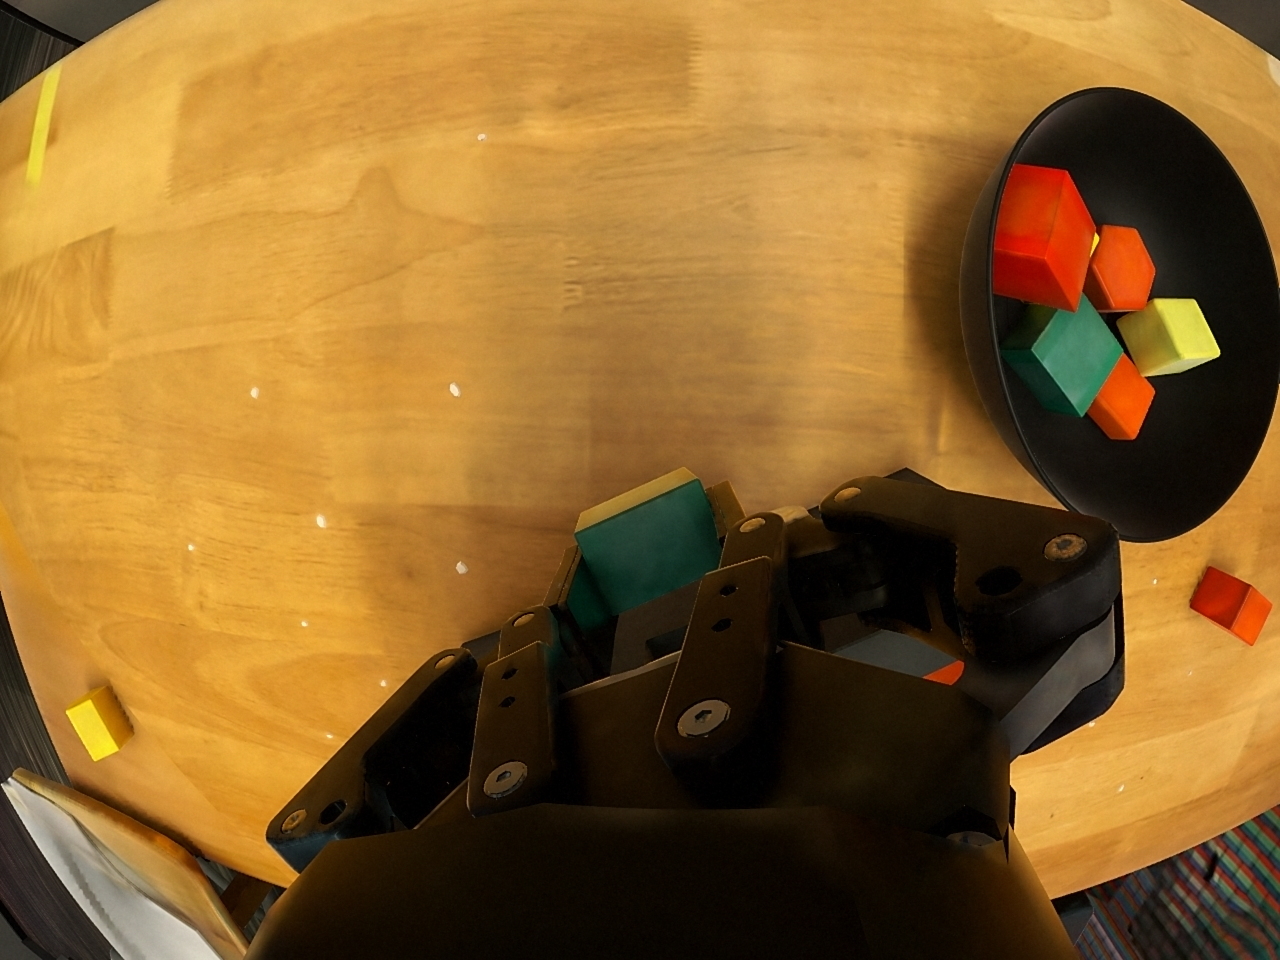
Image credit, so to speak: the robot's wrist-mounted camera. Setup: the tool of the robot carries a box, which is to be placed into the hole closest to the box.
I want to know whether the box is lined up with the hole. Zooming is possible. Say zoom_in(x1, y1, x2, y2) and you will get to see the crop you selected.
zoom_in(510, 430, 800, 720)
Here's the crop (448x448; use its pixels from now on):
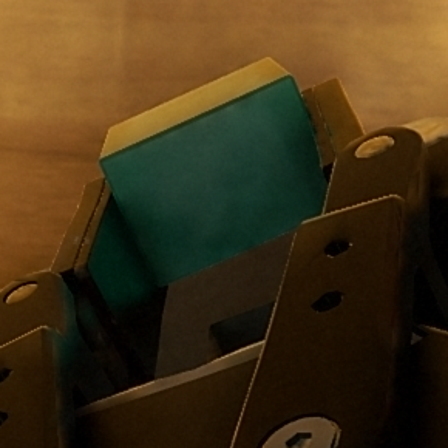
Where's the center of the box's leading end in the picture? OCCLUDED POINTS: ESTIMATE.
(244, 223)
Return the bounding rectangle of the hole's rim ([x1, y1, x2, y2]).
[201, 262, 395, 409]
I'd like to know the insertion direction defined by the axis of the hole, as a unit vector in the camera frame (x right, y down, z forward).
[0.40, 0.90, 0.17]
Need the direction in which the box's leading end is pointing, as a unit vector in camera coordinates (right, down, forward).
[0.41, 0.90, 0.12]
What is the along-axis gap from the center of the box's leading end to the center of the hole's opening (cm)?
2.42 cm
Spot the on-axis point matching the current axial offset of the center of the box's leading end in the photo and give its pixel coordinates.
(244, 221)
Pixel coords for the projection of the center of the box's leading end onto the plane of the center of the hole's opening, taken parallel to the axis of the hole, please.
(294, 334)
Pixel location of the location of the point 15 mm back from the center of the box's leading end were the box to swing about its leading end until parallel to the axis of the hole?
(211, 149)
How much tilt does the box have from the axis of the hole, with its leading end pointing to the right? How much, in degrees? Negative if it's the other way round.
+0.3
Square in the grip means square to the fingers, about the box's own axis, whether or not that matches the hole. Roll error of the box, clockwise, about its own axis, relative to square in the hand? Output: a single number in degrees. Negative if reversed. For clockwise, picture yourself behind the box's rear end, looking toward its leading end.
-7.3
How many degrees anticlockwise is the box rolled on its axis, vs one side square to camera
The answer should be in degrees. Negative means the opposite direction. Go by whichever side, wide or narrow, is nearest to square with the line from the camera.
-2.4
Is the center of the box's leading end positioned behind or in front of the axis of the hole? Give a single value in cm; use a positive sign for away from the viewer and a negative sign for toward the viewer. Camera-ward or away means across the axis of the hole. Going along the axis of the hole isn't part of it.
-0.10
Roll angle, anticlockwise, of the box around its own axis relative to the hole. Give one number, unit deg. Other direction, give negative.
+6.6
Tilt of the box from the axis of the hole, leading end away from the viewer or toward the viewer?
Toward
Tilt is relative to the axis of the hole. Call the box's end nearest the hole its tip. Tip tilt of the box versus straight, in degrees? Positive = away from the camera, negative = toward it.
-2.8°
